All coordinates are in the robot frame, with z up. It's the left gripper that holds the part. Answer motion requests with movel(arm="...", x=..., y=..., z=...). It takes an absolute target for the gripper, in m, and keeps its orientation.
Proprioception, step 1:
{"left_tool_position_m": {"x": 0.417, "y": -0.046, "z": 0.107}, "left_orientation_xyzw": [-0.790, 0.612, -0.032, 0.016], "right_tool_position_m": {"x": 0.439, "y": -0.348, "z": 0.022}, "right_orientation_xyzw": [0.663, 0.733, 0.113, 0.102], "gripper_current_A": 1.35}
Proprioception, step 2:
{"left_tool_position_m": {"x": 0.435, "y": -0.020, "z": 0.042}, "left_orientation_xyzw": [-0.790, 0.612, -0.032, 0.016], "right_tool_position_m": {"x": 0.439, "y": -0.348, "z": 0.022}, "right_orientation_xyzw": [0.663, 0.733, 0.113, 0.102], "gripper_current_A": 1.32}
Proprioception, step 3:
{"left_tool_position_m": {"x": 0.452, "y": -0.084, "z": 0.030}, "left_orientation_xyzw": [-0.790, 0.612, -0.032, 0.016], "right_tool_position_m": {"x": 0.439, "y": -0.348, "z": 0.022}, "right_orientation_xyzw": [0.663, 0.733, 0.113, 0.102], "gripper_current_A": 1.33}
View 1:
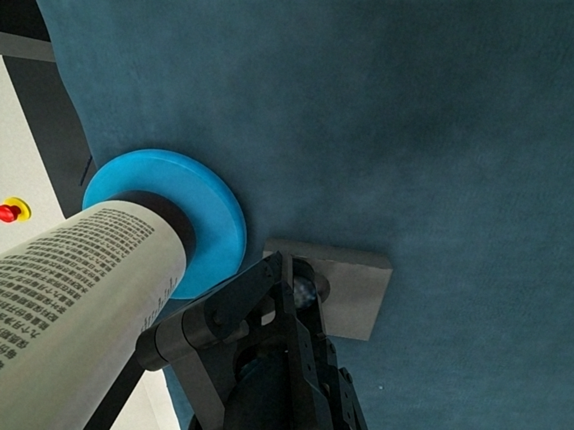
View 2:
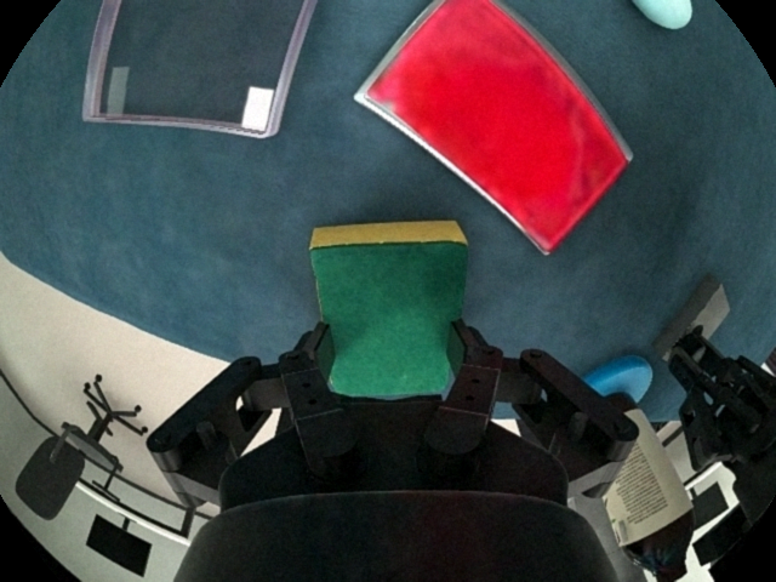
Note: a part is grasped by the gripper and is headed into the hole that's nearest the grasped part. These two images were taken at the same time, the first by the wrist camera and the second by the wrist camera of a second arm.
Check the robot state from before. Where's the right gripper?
{"x": 0.439, "y": -0.348, "z": 0.022}
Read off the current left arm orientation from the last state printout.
[-0.790, 0.612, -0.032, 0.016]
